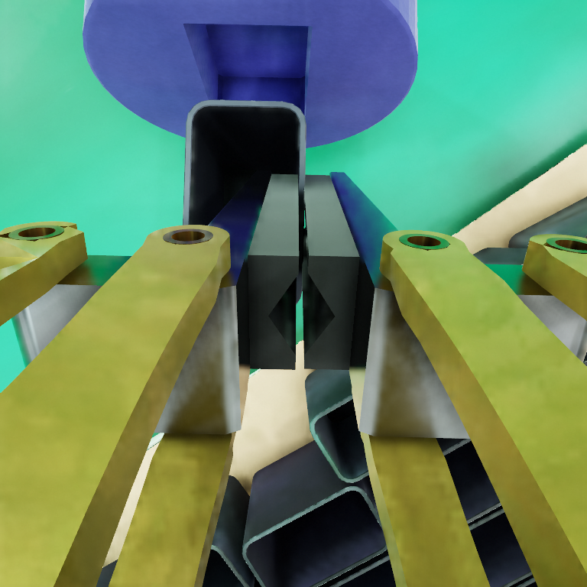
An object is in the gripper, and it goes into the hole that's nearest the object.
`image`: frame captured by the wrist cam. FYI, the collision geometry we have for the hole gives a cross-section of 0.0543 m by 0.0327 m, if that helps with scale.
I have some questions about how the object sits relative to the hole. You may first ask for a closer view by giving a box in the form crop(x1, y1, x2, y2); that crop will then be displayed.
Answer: crop(100, 0, 380, 280)
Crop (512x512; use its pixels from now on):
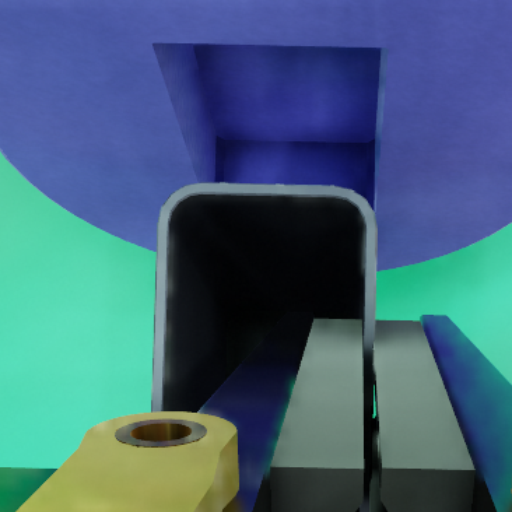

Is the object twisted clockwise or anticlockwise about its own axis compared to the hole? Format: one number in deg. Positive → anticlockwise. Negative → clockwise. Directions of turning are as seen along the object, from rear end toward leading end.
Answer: 0
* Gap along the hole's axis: 17.2 mm
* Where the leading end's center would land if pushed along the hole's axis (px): (286, 159)

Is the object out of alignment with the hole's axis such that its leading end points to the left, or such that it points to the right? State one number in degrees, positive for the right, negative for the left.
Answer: 0

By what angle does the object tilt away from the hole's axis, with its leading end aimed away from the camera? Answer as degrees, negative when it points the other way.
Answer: -4

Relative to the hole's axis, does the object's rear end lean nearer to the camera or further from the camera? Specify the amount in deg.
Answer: Further, 4°
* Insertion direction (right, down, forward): [0.01, -0.99, 0.10]
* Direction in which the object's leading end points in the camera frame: [0.02, -1.00, 0.03]

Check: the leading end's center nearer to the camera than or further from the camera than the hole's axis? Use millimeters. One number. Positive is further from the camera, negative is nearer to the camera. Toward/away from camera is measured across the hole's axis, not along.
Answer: +0.5
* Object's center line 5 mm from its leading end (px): (283, 284)
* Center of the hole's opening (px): (284, 157)
